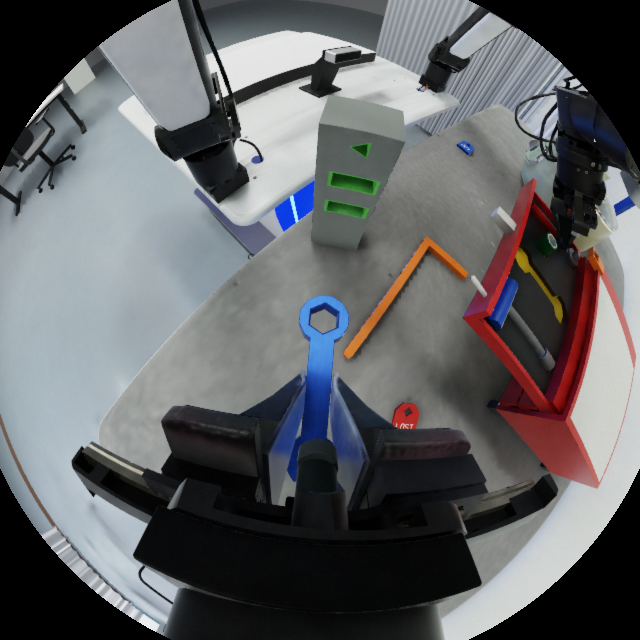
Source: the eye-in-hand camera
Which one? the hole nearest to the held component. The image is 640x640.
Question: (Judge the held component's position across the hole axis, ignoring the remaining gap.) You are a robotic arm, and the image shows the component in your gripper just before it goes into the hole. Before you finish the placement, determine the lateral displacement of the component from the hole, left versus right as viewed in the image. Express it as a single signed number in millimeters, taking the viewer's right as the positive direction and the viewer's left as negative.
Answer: -5.9 mm
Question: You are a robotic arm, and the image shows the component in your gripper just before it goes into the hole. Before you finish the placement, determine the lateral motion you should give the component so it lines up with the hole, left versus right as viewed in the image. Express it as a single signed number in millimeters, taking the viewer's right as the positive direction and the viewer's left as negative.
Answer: +5.9 mm
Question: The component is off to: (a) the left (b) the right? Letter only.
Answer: a
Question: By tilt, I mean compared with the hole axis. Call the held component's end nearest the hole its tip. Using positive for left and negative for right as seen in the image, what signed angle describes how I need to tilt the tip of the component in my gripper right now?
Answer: -5°
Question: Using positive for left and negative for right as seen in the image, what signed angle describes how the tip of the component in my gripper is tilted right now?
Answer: 5°
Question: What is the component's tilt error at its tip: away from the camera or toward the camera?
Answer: The tip is off by 9° away from the camera.
